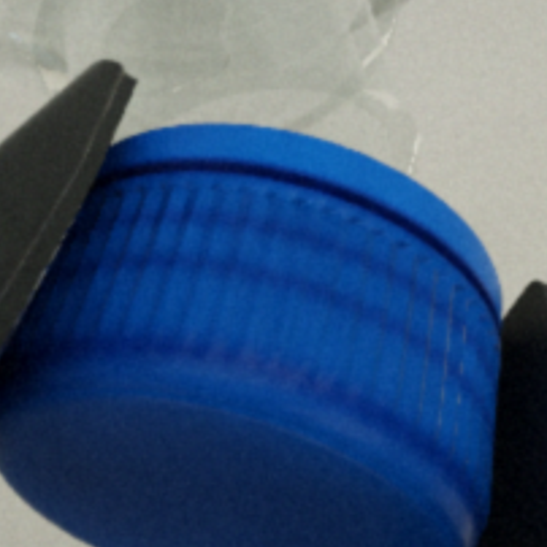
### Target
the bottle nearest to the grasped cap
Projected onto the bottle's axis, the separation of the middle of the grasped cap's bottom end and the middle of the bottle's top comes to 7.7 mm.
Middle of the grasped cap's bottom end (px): [273, 272]
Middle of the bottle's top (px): [254, 188]
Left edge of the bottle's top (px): [83, 228]
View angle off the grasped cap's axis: 58.3°
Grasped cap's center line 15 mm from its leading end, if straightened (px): [321, 488]
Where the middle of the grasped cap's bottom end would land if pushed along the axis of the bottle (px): [253, 185]
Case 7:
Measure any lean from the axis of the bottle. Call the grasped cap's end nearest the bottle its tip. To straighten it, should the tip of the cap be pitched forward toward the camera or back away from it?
The tip should be pitched forward toward the camera.
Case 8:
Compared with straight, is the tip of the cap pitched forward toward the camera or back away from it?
The tip is pitched back away from the camera.
